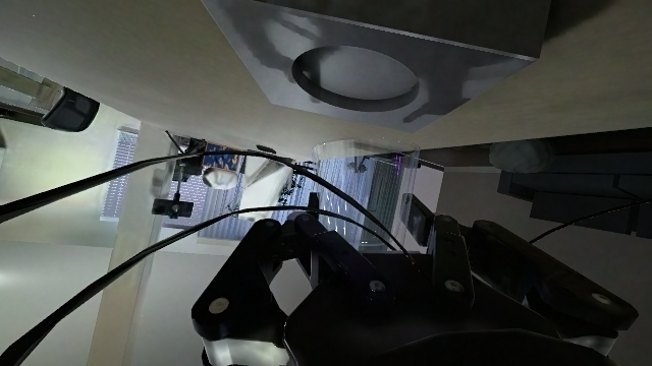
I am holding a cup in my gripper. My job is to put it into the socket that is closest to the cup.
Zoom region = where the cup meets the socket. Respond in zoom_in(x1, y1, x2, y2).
zoom_in(170, 0, 500, 330)
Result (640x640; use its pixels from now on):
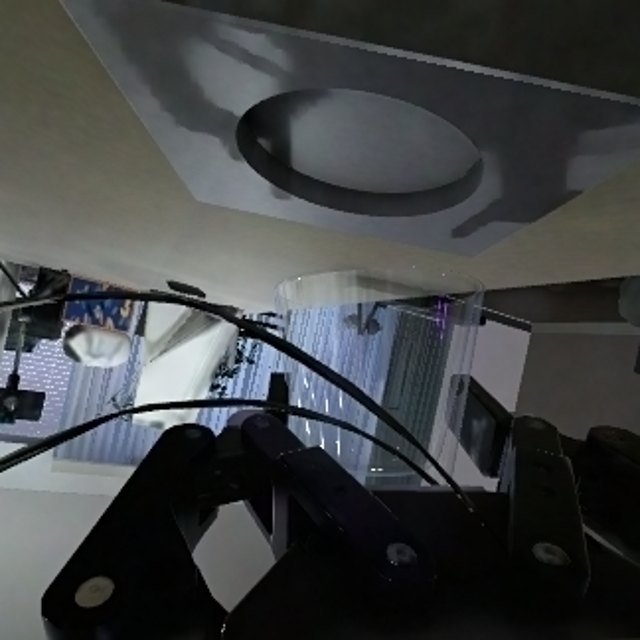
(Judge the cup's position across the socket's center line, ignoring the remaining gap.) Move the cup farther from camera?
No
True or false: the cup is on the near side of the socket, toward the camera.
False
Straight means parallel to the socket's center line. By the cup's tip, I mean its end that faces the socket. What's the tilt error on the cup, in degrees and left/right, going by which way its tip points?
11° left
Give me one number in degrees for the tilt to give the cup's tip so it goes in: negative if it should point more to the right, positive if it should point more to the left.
-11°
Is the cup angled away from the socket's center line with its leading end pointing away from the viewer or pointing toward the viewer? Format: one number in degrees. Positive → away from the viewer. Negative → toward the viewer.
3
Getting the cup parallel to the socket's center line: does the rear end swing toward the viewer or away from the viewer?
away
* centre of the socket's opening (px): (354, 169)
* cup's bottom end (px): (374, 293)
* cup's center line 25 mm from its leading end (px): (373, 359)
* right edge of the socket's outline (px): (476, 189)
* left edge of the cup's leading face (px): (274, 292)
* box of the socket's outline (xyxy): [236, 88, 483, 216]
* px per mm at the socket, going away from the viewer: 1.4
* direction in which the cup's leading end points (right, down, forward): [0.02, -1.00, 0.07]
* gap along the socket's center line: 34 mm
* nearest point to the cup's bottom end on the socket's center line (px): (333, 272)
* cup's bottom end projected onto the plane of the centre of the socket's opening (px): (393, 204)
